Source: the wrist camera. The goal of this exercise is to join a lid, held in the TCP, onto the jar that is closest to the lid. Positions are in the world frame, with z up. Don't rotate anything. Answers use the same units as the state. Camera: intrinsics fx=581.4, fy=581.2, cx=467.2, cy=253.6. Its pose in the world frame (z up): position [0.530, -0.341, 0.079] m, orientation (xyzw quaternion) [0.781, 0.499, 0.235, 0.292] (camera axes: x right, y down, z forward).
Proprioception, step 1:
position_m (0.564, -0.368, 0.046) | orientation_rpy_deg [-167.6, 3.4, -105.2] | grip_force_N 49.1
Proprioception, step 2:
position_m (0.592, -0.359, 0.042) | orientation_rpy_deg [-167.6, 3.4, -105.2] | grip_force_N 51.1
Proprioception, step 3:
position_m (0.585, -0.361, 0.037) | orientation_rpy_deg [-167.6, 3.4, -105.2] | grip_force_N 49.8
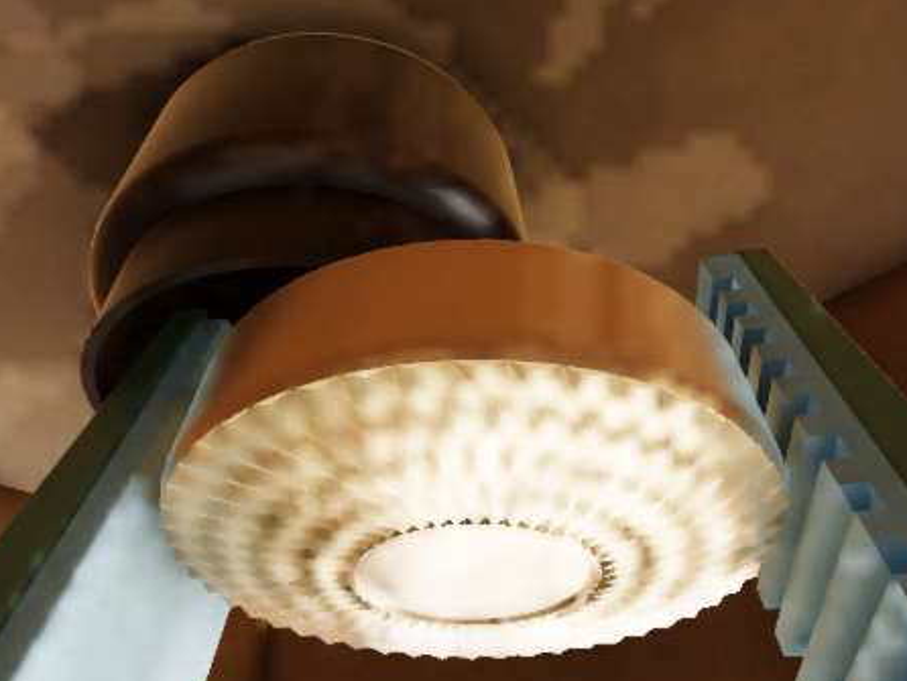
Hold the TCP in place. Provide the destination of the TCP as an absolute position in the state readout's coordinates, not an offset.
(0.585, -0.361, 0.037)
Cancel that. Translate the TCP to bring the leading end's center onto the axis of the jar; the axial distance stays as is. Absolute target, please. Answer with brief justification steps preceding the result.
Now at (0.585, -0.361, 0.037)
Move by (-0.006, -0.016, 0.000)
x: 0.585 - 0.006 = 0.579
y: -0.361 - 0.016 = -0.377
z: 0.037 + 0.000 = 0.037
Final answer: (0.579, -0.377, 0.037)
